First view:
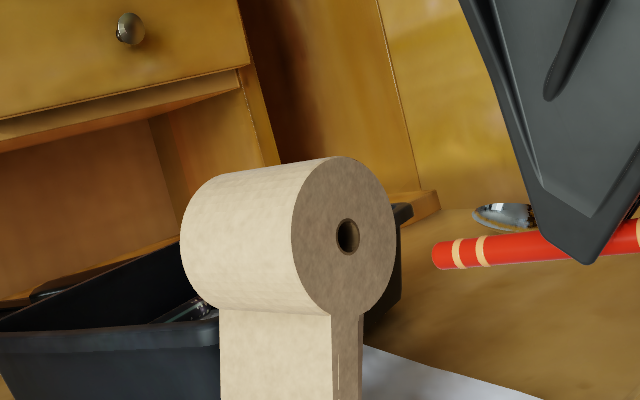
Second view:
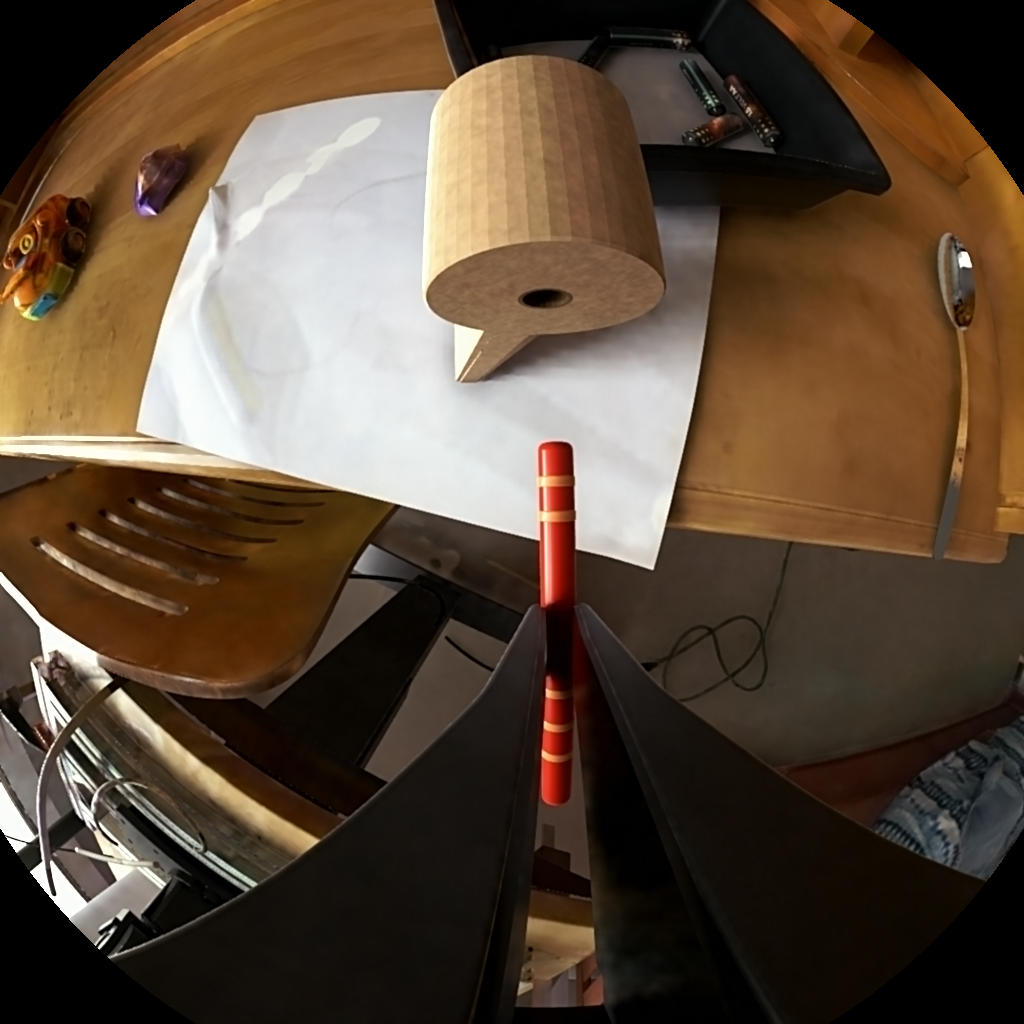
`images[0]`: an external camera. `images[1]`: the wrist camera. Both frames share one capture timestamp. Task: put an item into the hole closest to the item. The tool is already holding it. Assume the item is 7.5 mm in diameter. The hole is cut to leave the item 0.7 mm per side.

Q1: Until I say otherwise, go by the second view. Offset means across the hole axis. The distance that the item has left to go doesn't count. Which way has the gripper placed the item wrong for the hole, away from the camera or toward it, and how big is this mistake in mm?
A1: Away from the camera, 6.5 mm.
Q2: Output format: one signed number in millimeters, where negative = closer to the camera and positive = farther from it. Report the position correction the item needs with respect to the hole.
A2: -6.5
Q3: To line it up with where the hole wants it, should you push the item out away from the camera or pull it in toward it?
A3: Pull in
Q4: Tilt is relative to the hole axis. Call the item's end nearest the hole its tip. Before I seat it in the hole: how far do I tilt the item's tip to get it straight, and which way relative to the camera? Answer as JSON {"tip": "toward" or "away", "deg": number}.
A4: {"tip": "toward", "deg": 4}
